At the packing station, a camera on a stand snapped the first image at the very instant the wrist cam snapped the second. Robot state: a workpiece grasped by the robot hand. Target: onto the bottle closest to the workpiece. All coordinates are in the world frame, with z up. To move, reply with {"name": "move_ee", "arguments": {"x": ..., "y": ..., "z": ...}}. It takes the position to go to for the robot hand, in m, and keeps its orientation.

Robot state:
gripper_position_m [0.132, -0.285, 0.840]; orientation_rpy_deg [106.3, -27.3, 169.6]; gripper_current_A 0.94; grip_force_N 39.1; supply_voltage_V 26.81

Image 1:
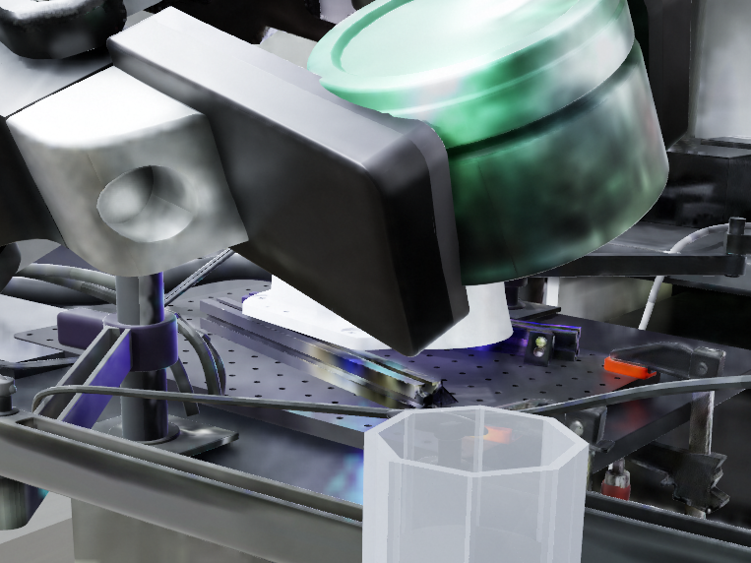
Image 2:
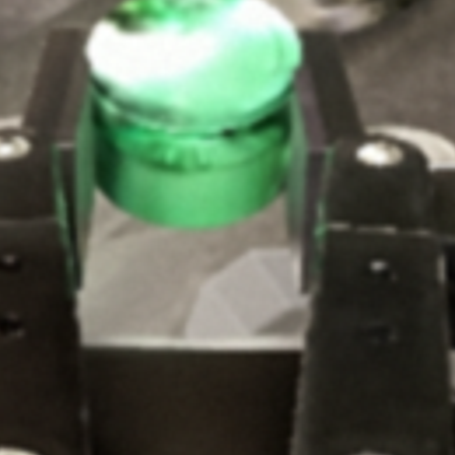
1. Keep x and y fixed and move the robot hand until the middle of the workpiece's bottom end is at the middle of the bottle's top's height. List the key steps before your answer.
Now at [0.132, -0.285, 0.840]
Move by [0.000, 0.000, -0.028]
x: 0.132 + 0.000 = 0.132
y: -0.285 + 0.000 = -0.285
z: 0.840 - 0.028 = 0.812
=> {"name": "move_ee", "arguments": {"x": 0.132, "y": -0.285, "z": 0.812}}
